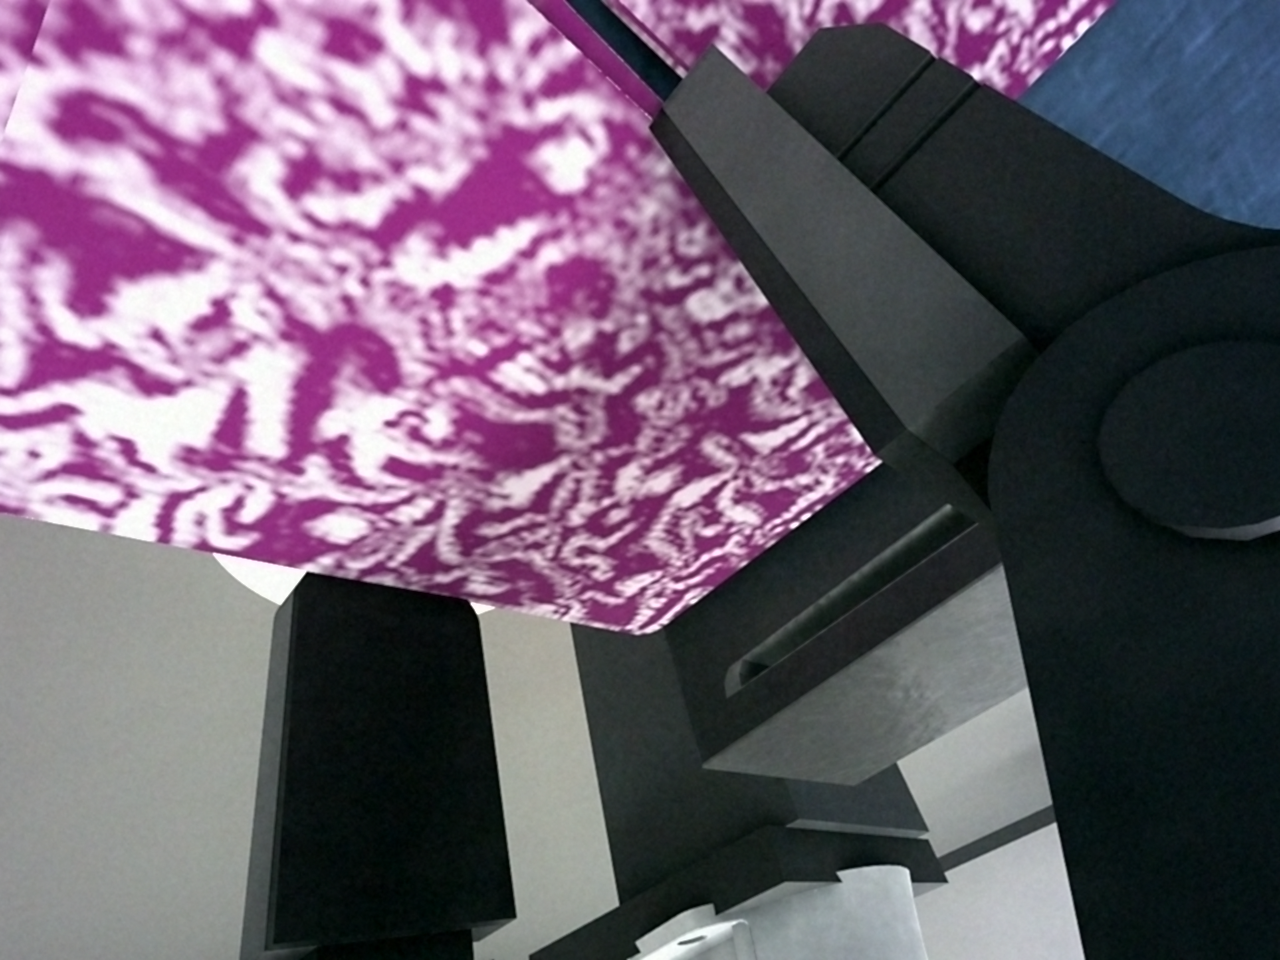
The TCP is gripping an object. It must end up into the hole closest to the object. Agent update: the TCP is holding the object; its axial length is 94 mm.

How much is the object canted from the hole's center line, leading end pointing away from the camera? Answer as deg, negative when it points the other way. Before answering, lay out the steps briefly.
Leading end at (790, 522)
50 mm back along its center line: (502, 406)
If it were straight, that would be at (486, 383)
The difference has a component of 21.2 px toward the camera
At about 3.77 px/mm, that's 21.2 / 3.77 = 5.6 mm
Its tail end leans asin(5.6 / 50) = 6° that way, so its leading end points away from the camera
Answer: 6

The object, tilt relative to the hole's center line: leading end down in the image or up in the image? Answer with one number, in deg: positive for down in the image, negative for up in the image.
-2

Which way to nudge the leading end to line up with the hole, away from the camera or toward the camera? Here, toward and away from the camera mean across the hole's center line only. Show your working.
Leading end at (790, 522), hole at (889, 568)
Gap along the axis ≈ 9.0 mm
Pushed straight in, it lands at (827, 538)
Its miss has a component of 68.6 px away from the camera
Scale that way ≈ 5.81 px/mm
Offset = 68.6 / 5.81 = 11.8 mm
Answer: Toward

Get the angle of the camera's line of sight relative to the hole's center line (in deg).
34

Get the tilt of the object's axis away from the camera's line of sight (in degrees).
36

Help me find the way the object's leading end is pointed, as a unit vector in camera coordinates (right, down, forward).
[0.70, 0.26, 0.66]

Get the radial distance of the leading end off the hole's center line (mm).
11.8
